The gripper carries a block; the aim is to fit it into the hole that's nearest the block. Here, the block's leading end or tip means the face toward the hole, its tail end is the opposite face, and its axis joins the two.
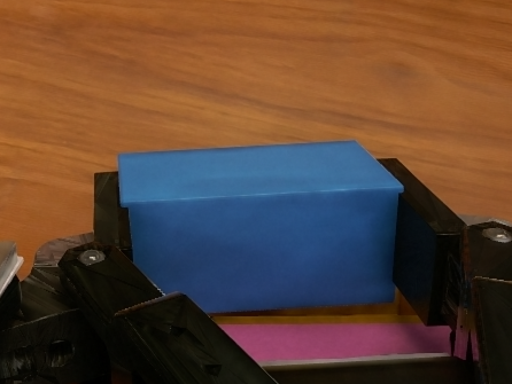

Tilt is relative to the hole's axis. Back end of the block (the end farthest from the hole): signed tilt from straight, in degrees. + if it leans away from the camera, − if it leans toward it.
-6.6°
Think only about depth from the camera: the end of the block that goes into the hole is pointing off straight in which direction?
Away from the camera
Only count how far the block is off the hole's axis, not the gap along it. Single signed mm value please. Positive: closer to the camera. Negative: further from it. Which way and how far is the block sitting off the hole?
8
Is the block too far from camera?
No
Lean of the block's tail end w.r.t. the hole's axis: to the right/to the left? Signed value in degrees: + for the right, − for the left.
-1.1
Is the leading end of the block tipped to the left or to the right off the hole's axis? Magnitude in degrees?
right, 1.1°
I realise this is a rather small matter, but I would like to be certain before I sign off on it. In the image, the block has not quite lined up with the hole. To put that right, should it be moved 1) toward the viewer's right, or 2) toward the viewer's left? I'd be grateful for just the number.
1
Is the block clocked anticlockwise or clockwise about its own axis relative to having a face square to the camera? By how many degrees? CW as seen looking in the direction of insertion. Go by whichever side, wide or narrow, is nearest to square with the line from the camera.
anticlockwise, 12.0°
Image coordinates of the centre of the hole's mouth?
[302, 283]
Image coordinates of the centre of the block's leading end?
[248, 277]
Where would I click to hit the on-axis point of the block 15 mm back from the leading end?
[248, 220]
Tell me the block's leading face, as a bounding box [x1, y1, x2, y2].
[122, 241, 396, 319]
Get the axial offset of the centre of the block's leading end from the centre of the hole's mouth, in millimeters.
4 mm
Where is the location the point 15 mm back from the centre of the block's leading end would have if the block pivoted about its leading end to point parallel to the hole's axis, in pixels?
[250, 218]
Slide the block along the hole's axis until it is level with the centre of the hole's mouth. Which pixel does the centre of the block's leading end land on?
[247, 291]
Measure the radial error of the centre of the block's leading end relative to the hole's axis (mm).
15 mm
